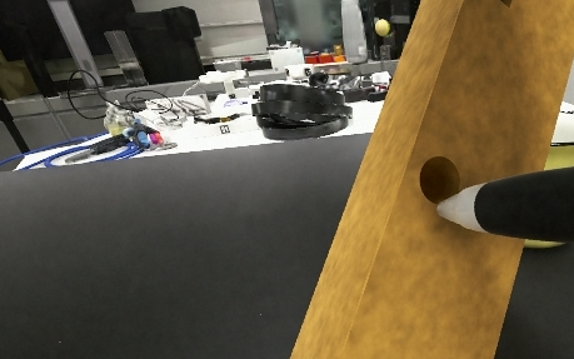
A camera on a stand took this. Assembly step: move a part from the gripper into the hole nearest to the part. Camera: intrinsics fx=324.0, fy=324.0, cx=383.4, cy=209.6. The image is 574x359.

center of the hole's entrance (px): [440, 180]
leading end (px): [443, 209]
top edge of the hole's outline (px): [438, 156]
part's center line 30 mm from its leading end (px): [543, 206]
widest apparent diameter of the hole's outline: 48 px
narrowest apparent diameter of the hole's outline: 40 px
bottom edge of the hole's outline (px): [442, 204]
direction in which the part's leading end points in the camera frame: [-0.39, 0.02, 0.92]
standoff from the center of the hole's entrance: 0.8 mm
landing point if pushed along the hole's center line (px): [441, 209]
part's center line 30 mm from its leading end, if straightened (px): [547, 207]

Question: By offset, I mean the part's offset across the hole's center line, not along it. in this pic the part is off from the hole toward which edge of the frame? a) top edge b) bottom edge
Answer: b

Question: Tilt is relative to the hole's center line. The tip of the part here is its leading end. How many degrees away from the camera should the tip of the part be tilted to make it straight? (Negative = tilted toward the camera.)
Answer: -2°
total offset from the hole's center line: 7.3 mm
